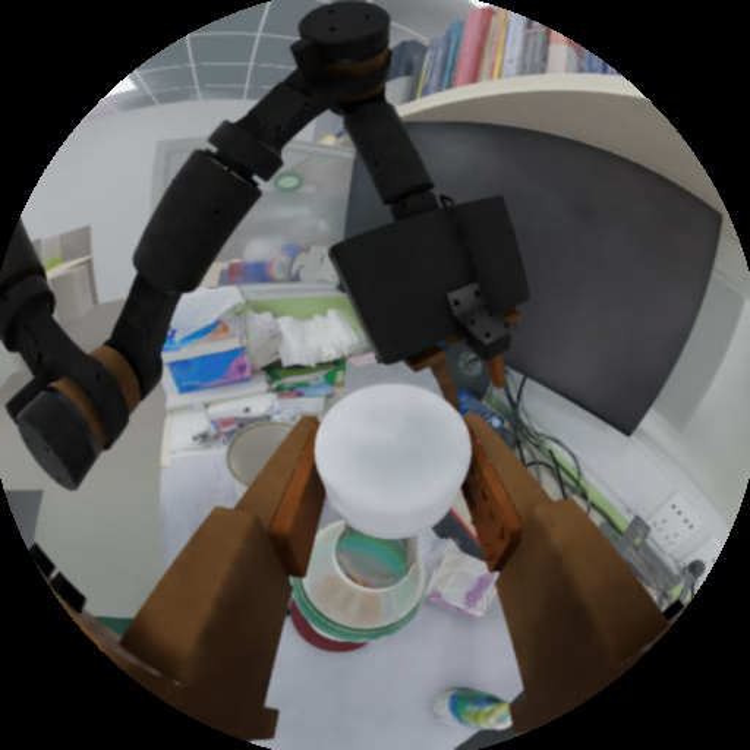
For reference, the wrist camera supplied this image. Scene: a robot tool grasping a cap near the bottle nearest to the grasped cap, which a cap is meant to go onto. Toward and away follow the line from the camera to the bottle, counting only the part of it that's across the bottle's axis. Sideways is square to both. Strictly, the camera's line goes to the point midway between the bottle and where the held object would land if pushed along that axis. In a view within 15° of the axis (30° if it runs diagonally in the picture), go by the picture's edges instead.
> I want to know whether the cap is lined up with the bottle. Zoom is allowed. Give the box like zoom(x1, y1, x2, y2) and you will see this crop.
zoom(240, 410, 530, 700)
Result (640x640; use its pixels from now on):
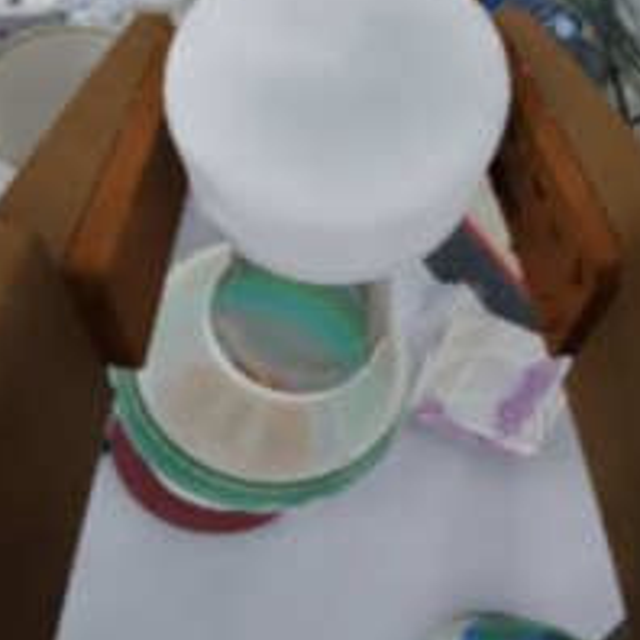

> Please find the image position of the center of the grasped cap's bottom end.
[335, 143]

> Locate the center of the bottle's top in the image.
[309, 292]

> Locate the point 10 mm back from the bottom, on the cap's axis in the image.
[336, 96]

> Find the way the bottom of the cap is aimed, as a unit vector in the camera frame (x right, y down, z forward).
[0.04, 0.73, 0.68]

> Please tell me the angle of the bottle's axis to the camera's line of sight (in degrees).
23.9°

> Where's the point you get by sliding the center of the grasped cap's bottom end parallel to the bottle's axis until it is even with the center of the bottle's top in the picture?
[289, 260]

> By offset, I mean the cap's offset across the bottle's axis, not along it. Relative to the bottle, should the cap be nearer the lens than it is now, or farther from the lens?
Nearer

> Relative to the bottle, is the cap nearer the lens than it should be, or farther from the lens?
Farther

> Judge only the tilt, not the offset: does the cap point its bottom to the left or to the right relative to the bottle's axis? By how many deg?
Right, 7.0°

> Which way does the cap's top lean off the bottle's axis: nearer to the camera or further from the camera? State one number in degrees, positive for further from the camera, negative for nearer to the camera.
-14.3

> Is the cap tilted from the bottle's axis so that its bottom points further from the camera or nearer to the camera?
Further

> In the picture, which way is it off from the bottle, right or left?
left
